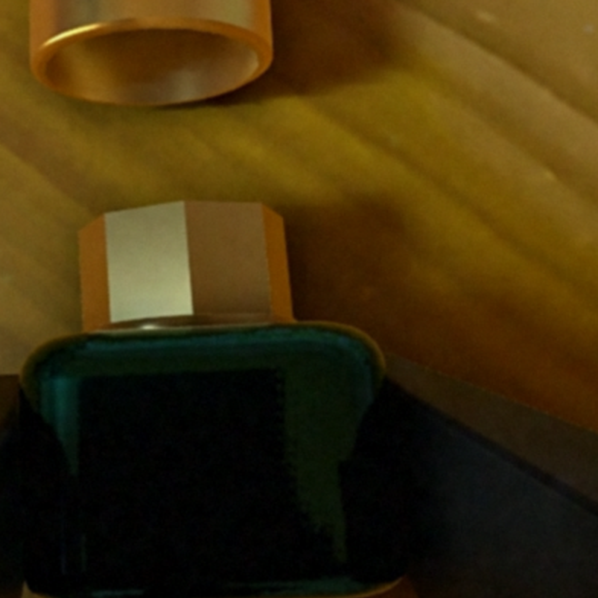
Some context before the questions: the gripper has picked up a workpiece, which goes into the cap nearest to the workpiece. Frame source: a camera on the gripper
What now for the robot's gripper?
Swing the workpiece's back end 3.1° away from the camera, pivoting on its leading end. Shift the workpiece 3.0 mm left and 2.9 mm towards the camera. Then push it straight in.
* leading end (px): (179, 221)
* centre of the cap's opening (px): (150, 70)
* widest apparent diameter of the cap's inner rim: 213 px
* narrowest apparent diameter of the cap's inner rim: 74 px
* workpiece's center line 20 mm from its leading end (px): (190, 383)
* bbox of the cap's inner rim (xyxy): [44, 29, 257, 103]
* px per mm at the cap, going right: 7.9
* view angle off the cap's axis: 69.8°
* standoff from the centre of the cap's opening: 19.1 mm
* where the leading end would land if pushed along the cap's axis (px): (174, 76)
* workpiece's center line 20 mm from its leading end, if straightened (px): (185, 383)
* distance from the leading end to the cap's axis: 4.2 mm
